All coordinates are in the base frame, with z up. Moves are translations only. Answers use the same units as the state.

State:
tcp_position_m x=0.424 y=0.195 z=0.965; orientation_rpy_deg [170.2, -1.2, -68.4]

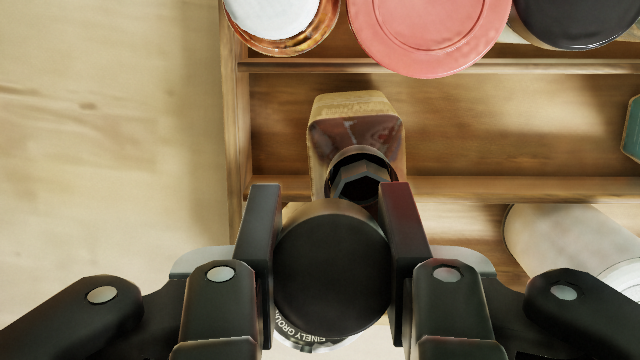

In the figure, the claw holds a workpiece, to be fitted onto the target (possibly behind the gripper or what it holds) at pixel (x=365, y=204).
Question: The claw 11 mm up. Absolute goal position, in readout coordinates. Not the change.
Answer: x=0.424 y=0.195 z=0.976
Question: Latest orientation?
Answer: [170.2, -1.2, -68.4]
